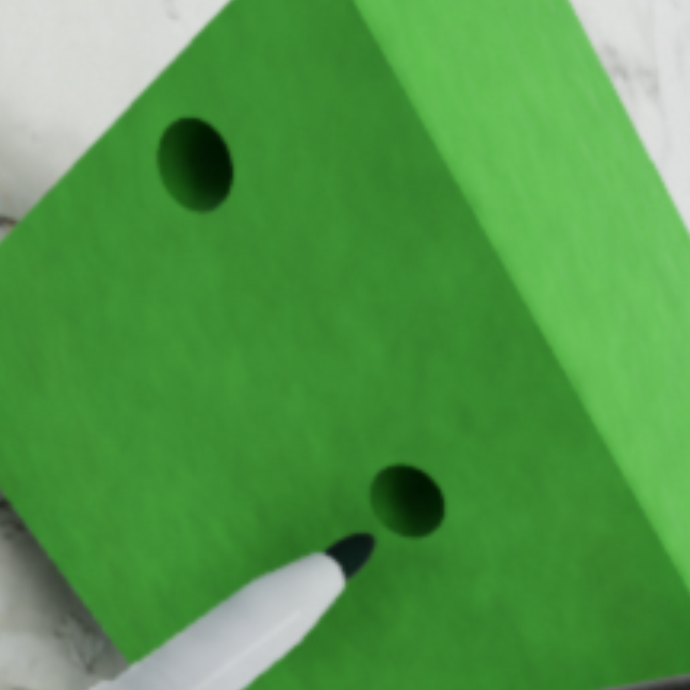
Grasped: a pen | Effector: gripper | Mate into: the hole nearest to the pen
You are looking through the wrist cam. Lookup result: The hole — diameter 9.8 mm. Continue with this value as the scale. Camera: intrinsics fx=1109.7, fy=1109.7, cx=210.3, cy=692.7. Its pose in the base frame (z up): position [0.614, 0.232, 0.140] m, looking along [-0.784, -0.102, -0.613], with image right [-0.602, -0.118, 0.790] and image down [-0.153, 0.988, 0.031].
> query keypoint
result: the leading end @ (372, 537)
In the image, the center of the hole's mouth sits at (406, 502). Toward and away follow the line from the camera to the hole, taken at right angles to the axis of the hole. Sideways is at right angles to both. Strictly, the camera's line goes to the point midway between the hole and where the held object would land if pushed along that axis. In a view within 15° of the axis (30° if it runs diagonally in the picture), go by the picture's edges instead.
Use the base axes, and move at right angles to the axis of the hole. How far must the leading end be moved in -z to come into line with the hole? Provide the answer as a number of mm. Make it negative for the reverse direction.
-3
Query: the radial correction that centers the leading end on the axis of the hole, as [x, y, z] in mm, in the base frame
[1.6, -1.7, 3.3]
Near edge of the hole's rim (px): (429, 475)
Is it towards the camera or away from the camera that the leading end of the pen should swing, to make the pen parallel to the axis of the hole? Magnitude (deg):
Away, 9°
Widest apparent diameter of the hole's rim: 81 px
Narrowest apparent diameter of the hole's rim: 67 px
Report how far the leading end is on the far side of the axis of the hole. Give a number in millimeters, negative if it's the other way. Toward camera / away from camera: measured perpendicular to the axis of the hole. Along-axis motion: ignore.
4
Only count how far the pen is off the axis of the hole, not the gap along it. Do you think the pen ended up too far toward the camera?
No
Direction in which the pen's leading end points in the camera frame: [0.68, -0.54, 0.50]
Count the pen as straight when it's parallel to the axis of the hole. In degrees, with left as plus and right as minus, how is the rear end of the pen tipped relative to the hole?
+9°
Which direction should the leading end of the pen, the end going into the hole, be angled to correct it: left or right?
left
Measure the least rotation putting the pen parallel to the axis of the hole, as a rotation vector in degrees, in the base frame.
[9, -9, 1]
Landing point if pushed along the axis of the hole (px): (387, 520)
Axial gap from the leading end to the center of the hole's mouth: 4 mm
